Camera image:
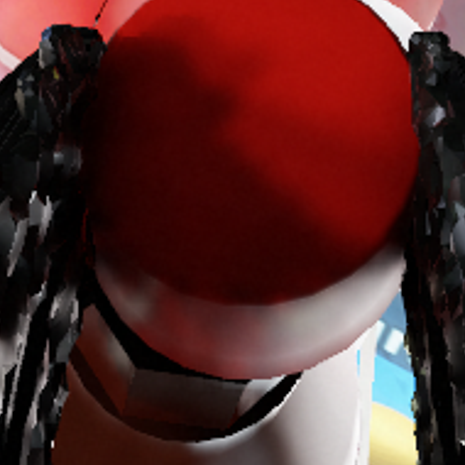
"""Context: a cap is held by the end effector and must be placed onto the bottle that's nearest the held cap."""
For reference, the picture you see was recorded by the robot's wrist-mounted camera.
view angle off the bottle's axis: 26°
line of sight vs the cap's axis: 21°
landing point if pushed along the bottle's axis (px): [243, 216]
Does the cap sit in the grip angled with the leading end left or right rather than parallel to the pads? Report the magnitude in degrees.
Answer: 0°
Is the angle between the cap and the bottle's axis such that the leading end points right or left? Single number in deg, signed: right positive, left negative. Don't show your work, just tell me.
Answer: +8
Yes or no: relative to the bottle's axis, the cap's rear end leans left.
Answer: yes
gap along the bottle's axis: 5 mm
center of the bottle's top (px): [207, 237]
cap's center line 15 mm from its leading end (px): [253, 116]
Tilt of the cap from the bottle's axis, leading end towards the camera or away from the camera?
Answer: away
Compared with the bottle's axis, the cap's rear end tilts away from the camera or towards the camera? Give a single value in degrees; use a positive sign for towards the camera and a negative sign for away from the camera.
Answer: +9
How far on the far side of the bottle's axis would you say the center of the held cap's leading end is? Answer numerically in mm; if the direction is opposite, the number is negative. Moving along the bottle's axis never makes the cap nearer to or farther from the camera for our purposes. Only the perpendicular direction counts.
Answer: +3
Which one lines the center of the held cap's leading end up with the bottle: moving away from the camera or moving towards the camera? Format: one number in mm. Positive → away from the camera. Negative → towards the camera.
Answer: -3
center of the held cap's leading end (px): [253, 189]
